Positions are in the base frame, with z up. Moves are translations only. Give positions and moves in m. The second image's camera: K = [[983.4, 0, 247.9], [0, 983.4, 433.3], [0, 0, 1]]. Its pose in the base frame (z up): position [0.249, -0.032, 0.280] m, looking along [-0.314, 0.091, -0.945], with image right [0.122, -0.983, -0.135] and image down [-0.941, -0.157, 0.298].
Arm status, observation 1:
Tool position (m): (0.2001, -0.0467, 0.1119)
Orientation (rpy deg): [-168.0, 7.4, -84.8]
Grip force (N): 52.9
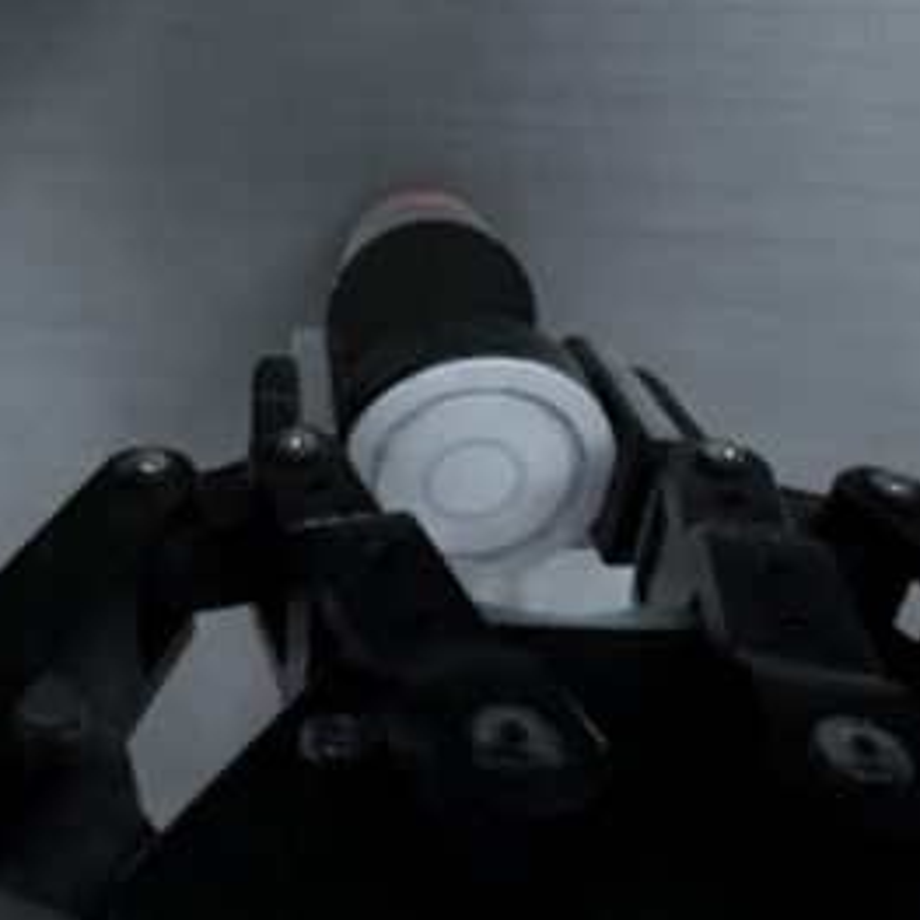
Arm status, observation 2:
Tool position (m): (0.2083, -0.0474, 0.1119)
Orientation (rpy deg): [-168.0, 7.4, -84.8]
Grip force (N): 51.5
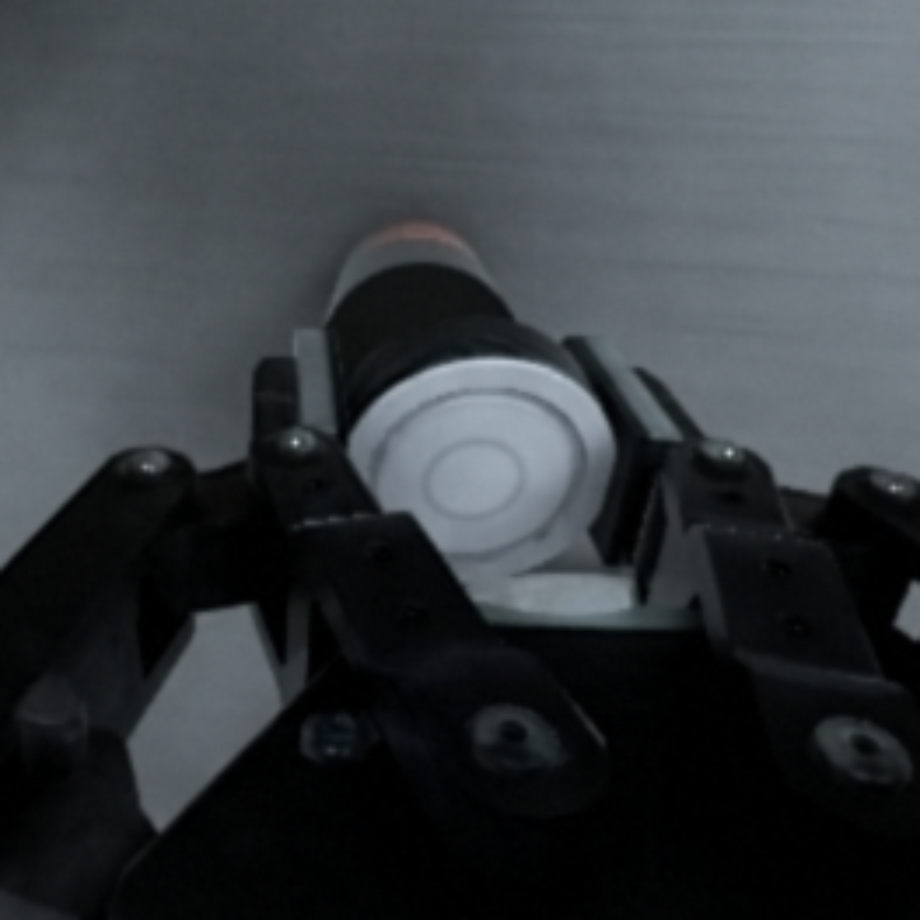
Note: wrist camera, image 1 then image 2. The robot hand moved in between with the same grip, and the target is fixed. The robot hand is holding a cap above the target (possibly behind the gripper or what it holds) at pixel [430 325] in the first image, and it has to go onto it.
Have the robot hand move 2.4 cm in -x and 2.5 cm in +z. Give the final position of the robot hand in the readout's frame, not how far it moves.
(0.1843, -0.0474, 0.1369)

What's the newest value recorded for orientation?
[-168.0, 7.4, -84.8]

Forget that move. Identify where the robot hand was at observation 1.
(0.2001, -0.0467, 0.1119)
